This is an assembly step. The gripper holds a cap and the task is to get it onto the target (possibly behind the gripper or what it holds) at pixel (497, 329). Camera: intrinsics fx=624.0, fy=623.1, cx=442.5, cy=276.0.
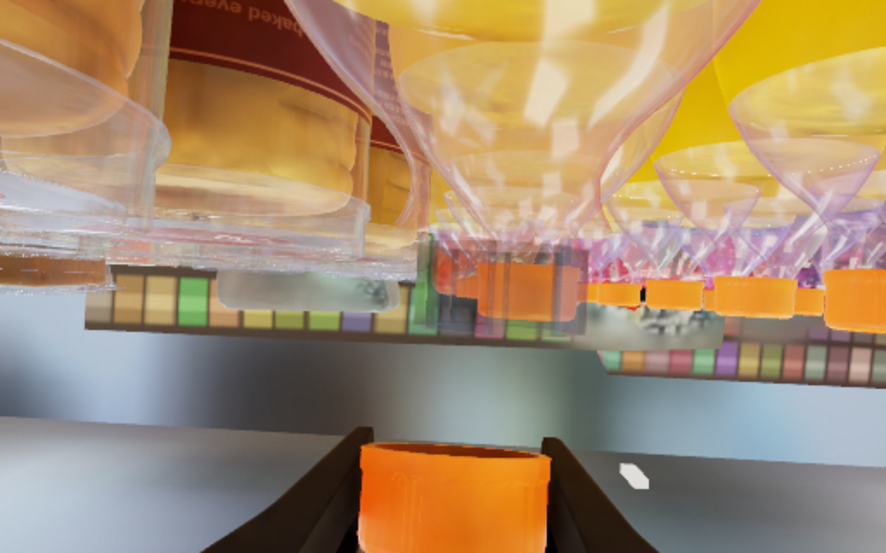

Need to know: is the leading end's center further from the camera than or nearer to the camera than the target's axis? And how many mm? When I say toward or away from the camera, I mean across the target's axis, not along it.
Can't tell exactly from this view: probably between 6.0 mm further and 23.0 mm further. I'd look again from closer, or from another side.
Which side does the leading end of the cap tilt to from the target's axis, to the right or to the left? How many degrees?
0°
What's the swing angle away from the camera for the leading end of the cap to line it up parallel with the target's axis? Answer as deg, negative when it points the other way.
-11
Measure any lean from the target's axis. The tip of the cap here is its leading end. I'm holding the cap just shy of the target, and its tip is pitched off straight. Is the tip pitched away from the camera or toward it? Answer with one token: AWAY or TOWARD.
AWAY
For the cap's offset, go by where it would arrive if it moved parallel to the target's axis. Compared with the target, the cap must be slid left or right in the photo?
Right
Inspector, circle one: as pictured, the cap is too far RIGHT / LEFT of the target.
Left
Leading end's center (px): (456, 450)
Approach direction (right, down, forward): [0.05, -1.00, 0.02]
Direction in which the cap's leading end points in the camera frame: [0.06, -0.98, 0.21]
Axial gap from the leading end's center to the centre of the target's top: 21.0 mm
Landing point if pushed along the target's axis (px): (462, 324)
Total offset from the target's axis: 10.2 mm
